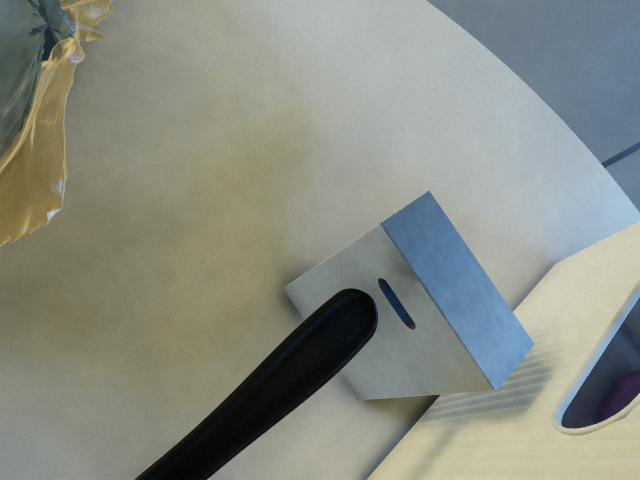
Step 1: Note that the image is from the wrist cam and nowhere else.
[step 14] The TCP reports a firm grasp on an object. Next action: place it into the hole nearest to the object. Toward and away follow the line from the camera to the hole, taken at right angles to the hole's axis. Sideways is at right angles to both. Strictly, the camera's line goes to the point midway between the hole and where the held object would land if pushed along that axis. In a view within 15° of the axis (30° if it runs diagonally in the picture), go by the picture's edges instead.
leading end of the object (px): [370, 299]
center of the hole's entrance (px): [396, 304]
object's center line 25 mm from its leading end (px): [322, 343]
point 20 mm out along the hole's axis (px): [358, 335]
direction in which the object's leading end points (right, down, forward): [0.68, -0.51, 0.52]
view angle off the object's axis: 58°
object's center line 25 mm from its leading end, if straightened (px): [320, 339]
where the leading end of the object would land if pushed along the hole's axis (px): [383, 288]
